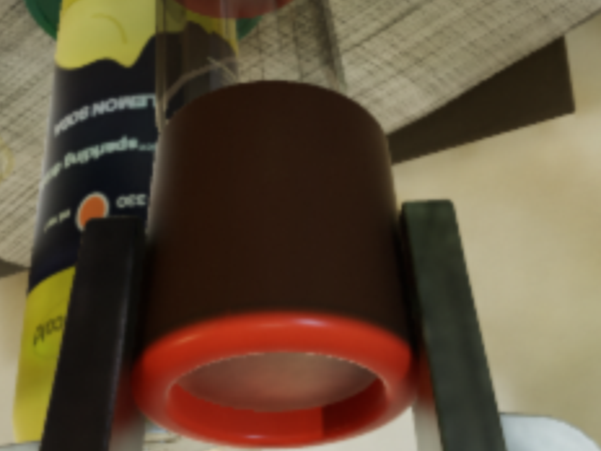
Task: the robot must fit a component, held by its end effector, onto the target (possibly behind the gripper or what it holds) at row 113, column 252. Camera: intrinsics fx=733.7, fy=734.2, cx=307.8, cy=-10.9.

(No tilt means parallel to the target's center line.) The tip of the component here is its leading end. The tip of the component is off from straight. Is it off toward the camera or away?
away
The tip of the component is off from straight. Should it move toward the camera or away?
toward
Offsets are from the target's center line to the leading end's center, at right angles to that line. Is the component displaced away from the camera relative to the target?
Yes
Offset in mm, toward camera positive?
-1.9 mm
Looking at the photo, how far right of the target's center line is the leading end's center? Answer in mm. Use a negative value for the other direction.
2.7
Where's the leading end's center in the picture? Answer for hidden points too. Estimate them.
(273, 157)
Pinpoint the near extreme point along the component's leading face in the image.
(267, 78)
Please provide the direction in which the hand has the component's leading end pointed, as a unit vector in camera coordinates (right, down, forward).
[-0.03, -0.65, 0.76]
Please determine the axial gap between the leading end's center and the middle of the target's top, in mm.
7.8
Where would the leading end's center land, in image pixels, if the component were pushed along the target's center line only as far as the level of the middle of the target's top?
(268, 117)
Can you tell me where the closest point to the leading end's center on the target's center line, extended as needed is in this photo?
(256, 154)
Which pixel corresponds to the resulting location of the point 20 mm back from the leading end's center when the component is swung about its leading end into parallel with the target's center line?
(286, 277)
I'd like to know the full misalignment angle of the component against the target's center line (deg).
9.0
